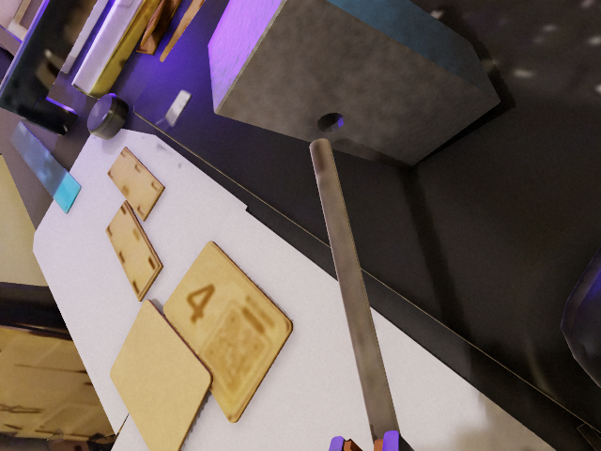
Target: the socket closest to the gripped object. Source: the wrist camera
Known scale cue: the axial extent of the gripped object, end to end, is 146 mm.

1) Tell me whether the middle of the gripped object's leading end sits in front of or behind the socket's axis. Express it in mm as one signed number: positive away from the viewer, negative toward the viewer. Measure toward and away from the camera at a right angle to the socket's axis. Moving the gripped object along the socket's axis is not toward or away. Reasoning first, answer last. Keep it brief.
Leading end at (319, 144), socket at (330, 122)
Gap along the axis ≈ 4.9 mm
Pushed straight in, it lands at (317, 134)
Its miss has a component of 8.0 px away from the viewer
Scale that way ≈ 1.67 px/mm
Offset = 8.0 / 1.67 = 4.8 mm
Answer: 4.8

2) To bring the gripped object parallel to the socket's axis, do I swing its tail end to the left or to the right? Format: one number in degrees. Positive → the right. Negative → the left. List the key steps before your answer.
Leading end at (319, 144)
50 mm back along its center line: (348, 269)
If it were straight, that would be at (348, 268)
The difference has a component of 0.6 px to the left
At about 3.08 px/mm, that's 0.6 / 3.08 = 0.2 mm
Its tail end leans asin(0.2 / 50) = 0° that way
Answer: 0

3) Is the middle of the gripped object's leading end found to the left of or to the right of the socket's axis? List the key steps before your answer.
Leading end at (319, 144), socket at (330, 122)
Gap along the axis ≈ 4.9 mm
Pushed straight in, it lands at (317, 134)
Its miss has a component of 15.8 px to the left
Scale that way ≈ 2.66 px/mm
Offset = 15.8 / 2.66 = 5.9 mm
Answer: Left

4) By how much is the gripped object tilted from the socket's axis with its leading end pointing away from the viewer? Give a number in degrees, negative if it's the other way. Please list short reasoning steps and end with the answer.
If it were straight, the gripped object would be seen about 54° from end-on
It's seen about 55° from end-on
Its tail end leans 55 - 54 = 1° away from the viewer, so its leading end points toward the viewer
Answer: -1

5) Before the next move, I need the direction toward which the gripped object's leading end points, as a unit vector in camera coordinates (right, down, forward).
[-0.17, -0.90, 0.41]

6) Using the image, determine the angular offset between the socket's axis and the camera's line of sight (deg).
51
